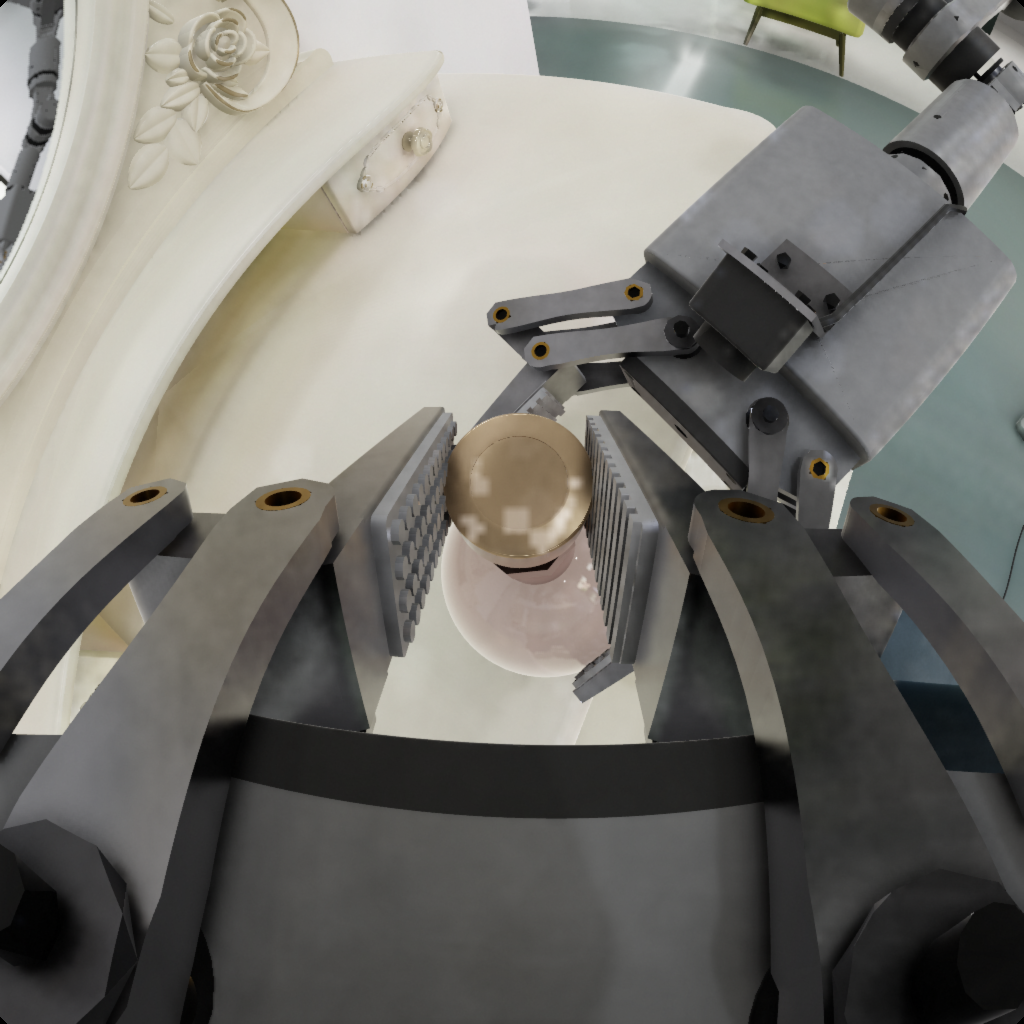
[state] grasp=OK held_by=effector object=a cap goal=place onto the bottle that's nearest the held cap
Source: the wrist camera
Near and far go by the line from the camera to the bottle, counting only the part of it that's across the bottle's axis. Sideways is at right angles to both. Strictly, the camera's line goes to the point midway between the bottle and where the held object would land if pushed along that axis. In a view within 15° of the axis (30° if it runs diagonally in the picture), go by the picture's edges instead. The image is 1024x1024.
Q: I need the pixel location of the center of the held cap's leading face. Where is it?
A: (519, 501)
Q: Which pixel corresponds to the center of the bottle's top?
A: (523, 522)
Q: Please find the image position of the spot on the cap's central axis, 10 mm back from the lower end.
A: (519, 488)
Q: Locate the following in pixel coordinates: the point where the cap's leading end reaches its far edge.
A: (489, 445)
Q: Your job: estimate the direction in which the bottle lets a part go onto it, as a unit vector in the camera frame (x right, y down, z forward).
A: [0.15, 0.24, 0.96]
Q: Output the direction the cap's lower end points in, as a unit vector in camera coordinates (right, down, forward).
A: [0.03, 0.24, 0.97]
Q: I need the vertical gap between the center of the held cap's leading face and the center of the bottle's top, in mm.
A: 5
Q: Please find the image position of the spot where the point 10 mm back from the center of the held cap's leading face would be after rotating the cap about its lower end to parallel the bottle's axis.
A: (512, 488)
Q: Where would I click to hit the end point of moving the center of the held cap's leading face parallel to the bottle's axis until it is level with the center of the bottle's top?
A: (523, 507)
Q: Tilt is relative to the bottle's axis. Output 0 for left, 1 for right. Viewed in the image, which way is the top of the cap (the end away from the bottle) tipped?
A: 1
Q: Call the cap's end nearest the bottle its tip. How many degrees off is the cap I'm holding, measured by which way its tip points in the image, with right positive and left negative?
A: -6°
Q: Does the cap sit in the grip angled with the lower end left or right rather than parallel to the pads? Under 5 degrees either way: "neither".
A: neither
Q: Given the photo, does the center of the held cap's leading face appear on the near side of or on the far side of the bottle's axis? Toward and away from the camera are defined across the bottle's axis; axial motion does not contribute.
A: Far side
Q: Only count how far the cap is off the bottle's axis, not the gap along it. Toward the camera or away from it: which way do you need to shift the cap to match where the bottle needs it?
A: Toward
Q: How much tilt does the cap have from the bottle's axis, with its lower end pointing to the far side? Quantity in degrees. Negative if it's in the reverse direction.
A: +4
